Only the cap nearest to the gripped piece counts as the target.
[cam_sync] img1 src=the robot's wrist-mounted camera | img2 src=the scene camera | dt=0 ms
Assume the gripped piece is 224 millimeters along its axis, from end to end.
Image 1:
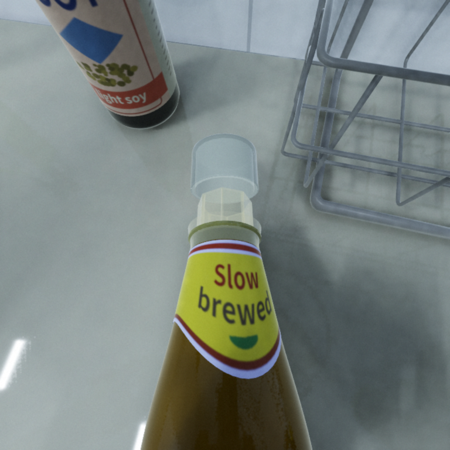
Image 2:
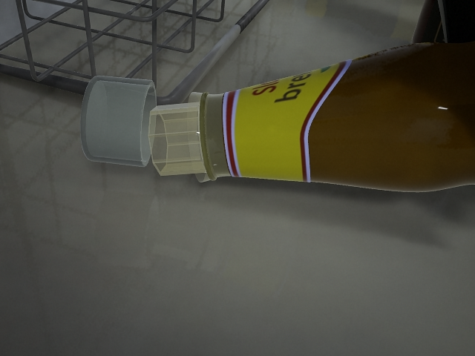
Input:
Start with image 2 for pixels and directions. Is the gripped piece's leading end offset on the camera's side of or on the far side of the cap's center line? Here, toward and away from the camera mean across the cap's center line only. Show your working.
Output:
Image 2: leading end at (158, 140), cap at (148, 124)
Image 1: leading end at (224, 203), cap at (224, 191)
Let g be the gap along the axis, d the offset away from image 2's camera, and s the offset downward in image 2
s ≈ 5.7 mm
In image 2 it looks 4.1 mm out along the axis: 0.99 g + 0.17 d = 4.1
In image 1 it looks 0.0 mm across the axis (right is positive): 0.84 d - 0.54 s = 0.0
Solving: g = 3.5 mm, d = 3.7 mm
=> far side
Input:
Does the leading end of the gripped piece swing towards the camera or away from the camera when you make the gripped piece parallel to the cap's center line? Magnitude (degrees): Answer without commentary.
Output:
towards, 7°
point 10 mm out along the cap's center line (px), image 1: (224, 211)
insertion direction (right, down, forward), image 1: [-0.01, -0.96, 0.29]
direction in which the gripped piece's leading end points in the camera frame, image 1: [-0.01, -0.87, 0.49]
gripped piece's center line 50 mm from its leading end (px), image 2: (292, 129)
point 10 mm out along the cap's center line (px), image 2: (175, 126)
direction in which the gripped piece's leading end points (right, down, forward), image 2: [-0.99, 0.07, 0.13]
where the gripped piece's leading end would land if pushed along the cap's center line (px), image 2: (149, 139)
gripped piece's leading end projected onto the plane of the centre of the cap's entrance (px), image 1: (224, 197)
